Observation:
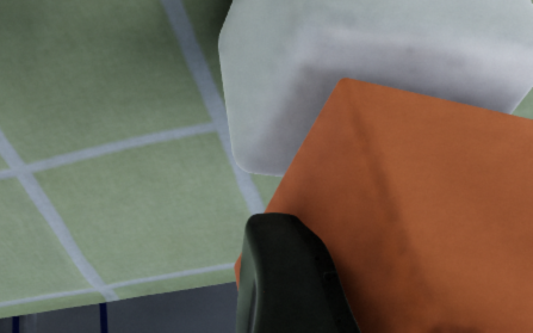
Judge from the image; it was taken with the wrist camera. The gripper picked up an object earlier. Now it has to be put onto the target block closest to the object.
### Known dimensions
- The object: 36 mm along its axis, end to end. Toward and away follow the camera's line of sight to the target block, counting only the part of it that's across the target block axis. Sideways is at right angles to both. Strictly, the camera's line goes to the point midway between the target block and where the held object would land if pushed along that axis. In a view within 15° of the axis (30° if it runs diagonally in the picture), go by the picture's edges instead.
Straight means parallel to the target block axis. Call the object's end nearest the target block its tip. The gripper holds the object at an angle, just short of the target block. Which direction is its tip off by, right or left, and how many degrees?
Left, 5 degrees
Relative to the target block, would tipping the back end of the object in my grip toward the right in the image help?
No
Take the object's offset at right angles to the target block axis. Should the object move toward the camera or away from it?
toward
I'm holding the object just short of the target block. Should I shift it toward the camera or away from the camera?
I should shift it toward the camera.
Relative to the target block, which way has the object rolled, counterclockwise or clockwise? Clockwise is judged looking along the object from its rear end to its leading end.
Clockwise
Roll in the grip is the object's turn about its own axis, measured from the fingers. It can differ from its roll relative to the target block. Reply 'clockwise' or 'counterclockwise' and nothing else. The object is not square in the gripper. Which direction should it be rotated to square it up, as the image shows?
counterclockwise
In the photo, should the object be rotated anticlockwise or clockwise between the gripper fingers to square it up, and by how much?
It should be rotated 16° anticlockwise between the fingers.
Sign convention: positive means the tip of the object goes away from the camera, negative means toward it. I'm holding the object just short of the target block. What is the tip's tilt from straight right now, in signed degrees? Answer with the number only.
9
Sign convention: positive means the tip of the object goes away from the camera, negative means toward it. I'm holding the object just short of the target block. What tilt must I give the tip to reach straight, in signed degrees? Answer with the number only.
-9
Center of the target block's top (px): [385, 124]
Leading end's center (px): [405, 201]
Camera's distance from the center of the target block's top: 13.7 cm
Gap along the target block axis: 9.1 mm
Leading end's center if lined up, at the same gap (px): [400, 181]
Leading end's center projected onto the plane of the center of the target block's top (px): [390, 145]
